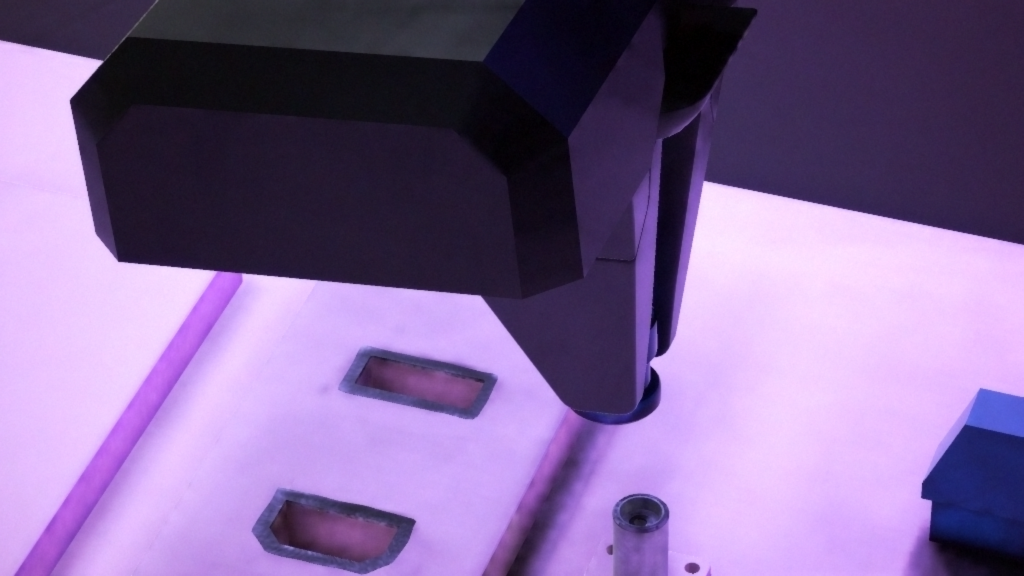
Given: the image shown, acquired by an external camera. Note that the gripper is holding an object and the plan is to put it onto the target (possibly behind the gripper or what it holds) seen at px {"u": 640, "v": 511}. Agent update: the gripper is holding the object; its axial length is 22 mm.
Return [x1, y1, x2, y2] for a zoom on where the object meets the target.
[480, 320, 710, 550]
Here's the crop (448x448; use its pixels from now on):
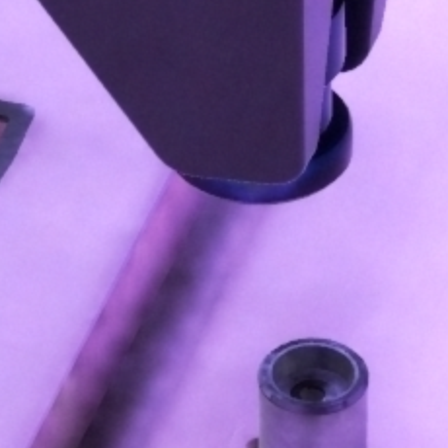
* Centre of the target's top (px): (313, 372)
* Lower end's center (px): (261, 154)
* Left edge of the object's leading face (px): (168, 155)
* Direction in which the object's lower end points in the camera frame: [0.03, 0.84, 0.55]
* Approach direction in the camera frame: [0.02, 0.78, 0.63]
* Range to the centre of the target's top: 54.5 cm
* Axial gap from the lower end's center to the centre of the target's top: 16.1 mm
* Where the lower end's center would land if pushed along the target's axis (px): (260, 316)
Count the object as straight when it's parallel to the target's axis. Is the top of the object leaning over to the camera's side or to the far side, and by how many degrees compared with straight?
To the far side, 5.5 degrees.
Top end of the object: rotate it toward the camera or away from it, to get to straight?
Toward
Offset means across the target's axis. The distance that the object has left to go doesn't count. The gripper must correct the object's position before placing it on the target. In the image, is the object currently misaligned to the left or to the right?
To the left
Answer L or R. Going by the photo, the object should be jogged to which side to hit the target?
R
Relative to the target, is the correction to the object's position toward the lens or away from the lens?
Toward the lens
